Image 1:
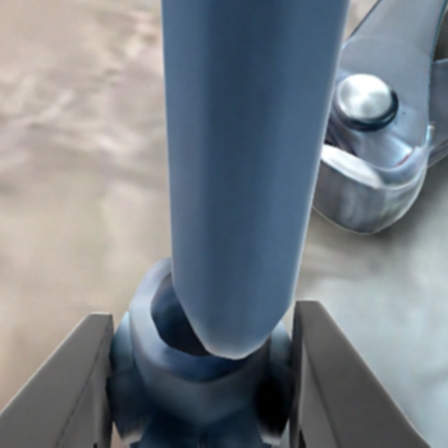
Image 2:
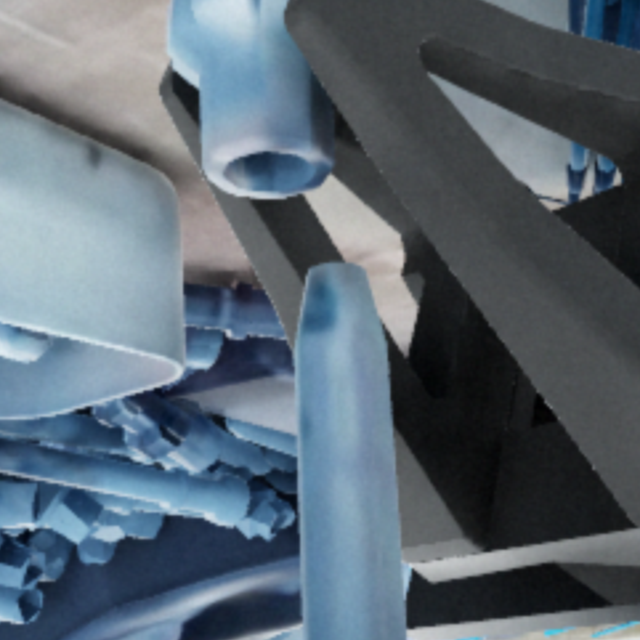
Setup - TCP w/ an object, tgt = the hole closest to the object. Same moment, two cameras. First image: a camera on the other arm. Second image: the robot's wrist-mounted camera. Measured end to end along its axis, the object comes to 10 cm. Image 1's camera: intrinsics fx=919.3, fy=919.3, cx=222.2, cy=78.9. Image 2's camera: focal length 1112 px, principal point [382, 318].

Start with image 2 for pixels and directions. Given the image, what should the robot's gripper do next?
Shift the object 7.1 mm left and 2.6 mm towards the camera. Then push it straight in.
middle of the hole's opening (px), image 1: [201, 308]
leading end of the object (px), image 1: [231, 323]
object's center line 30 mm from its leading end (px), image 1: [246, 119]
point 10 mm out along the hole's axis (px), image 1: [201, 262]
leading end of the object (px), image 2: [336, 272]
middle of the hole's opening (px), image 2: [269, 172]
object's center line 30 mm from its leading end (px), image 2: [350, 538]
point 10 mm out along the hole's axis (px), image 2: [272, 253]
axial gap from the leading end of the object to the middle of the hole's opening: 11.7 mm
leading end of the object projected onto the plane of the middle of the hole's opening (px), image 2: [330, 179]
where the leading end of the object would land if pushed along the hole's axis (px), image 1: [228, 373]
